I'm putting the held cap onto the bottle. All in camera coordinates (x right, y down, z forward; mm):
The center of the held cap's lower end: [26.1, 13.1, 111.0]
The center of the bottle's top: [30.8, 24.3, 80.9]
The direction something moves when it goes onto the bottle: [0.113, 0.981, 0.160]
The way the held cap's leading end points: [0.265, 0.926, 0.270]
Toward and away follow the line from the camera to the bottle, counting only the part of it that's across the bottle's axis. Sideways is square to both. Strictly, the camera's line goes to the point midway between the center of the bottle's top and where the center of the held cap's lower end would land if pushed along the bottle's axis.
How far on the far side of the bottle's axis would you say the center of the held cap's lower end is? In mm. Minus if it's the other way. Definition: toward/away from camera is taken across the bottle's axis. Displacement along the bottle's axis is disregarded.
+29
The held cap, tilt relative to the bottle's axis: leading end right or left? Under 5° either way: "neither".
right
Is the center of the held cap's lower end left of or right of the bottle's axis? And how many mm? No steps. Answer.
left, 12 mm
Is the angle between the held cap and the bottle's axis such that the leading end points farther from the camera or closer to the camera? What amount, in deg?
farther, 8.9°
